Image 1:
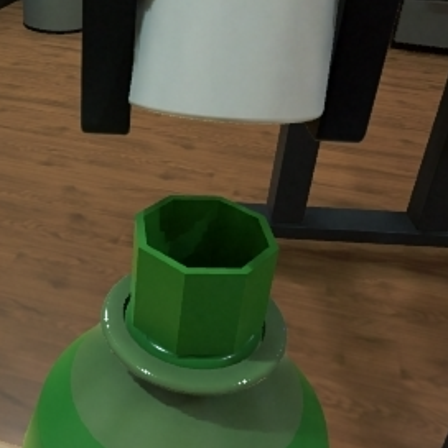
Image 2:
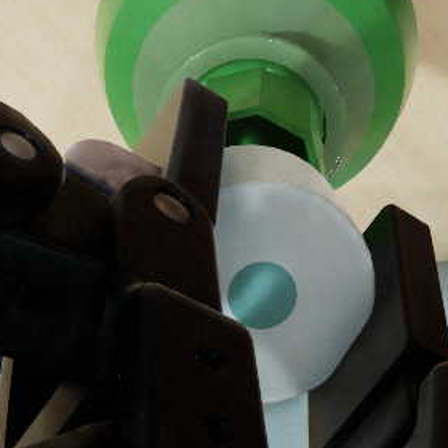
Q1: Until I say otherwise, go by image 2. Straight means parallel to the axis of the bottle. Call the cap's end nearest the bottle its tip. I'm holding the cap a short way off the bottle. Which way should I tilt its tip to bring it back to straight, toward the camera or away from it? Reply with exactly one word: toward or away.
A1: toward

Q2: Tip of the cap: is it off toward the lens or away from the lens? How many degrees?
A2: Away from the lens, 11°

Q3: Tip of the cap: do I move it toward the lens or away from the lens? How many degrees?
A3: Toward the lens, 11°

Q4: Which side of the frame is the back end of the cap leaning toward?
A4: Right

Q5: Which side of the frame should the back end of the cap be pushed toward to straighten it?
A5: Left

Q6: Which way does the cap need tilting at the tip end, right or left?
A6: Right
